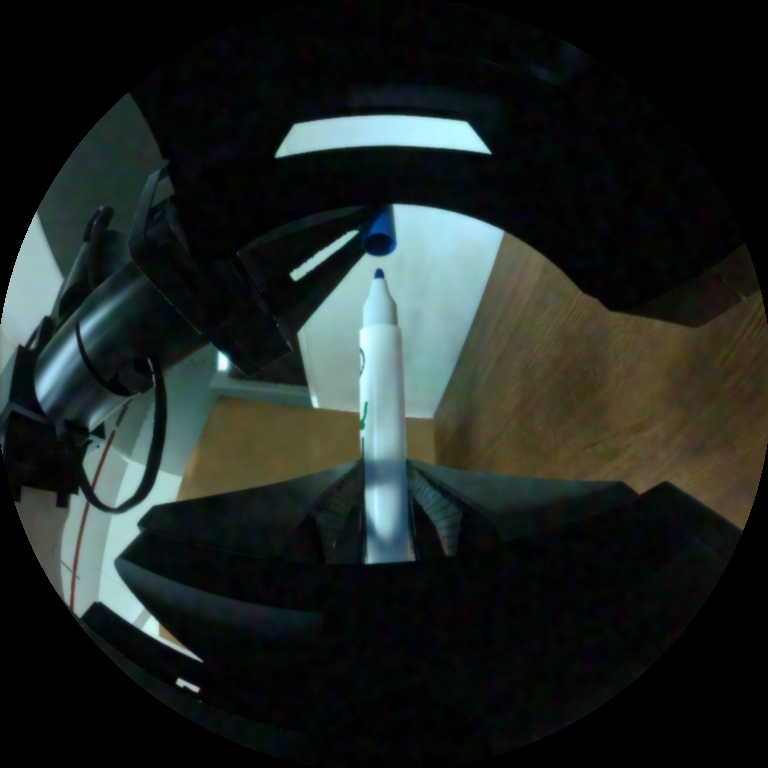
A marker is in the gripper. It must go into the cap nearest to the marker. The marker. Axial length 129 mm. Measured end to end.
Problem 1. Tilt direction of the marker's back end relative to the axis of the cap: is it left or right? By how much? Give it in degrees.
Right, 1°

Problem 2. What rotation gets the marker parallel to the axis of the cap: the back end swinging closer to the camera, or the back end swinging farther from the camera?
Closer

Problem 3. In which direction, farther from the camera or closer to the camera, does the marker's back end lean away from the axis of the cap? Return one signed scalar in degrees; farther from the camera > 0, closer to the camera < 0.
9

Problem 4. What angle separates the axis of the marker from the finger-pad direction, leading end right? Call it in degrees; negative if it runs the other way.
0

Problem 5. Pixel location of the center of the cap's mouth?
(379, 244)

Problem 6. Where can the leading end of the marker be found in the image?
(379, 268)

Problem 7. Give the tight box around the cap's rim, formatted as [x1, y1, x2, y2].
[363, 233, 394, 255]

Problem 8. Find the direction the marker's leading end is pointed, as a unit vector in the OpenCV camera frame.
[-0.03, -0.99, 0.16]

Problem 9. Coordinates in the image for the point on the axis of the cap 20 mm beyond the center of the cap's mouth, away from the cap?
(378, 277)

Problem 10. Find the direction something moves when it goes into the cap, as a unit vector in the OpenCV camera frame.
[-0.01, -0.95, 0.32]

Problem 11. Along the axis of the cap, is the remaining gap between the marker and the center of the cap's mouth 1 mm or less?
No

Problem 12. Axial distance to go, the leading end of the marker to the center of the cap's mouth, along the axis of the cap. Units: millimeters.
14.5 mm

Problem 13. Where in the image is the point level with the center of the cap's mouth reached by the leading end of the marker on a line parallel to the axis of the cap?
(379, 245)
